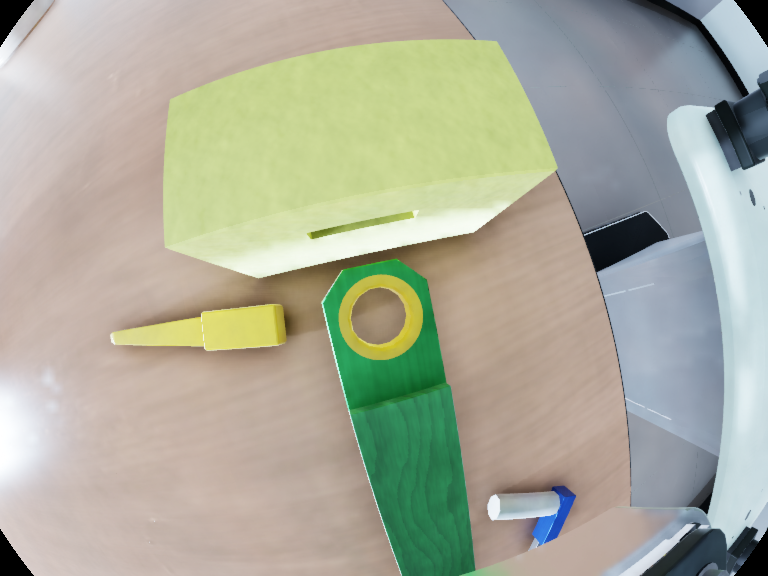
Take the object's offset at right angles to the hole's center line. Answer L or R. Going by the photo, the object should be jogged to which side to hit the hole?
R
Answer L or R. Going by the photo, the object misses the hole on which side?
L
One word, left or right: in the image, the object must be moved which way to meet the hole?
right
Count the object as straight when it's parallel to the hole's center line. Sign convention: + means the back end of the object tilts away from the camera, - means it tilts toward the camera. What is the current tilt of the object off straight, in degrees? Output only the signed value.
+6
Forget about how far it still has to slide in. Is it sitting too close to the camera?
No
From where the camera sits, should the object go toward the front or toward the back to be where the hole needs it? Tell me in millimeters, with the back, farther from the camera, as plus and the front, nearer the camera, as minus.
-2.7 mm
